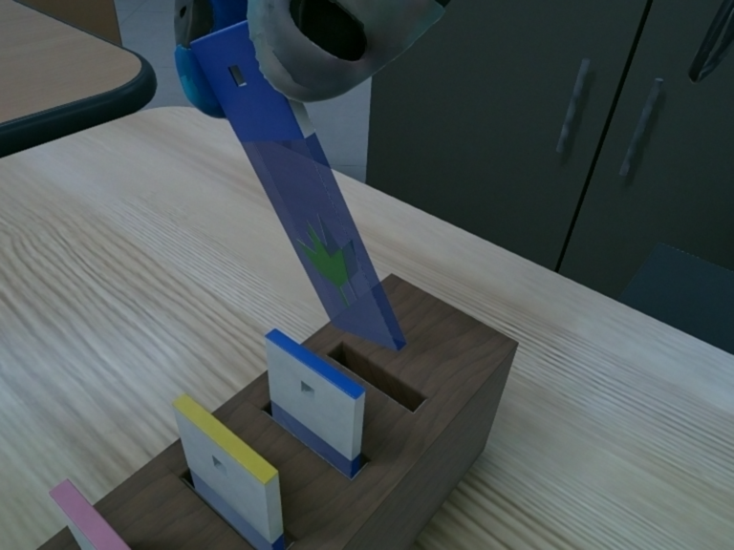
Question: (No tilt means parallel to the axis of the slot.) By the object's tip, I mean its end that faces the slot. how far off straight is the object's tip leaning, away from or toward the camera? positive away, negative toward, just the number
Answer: -8.0°
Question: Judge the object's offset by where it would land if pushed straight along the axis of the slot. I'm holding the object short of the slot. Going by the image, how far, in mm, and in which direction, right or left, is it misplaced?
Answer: 3.0 mm, left
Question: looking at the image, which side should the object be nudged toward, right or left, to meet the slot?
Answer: right
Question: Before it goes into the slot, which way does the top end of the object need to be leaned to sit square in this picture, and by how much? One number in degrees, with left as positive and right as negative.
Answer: -24.6°
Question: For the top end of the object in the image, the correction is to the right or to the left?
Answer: right
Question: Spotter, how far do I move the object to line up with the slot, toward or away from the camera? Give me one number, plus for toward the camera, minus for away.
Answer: +1.4 mm
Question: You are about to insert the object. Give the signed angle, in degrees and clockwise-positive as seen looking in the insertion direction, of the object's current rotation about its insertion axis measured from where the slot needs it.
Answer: +6.4°
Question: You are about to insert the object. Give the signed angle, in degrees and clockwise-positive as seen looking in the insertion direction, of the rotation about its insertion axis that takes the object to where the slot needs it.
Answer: -6.4°
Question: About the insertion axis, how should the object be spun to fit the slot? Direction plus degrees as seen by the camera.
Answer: CCW 6.4°
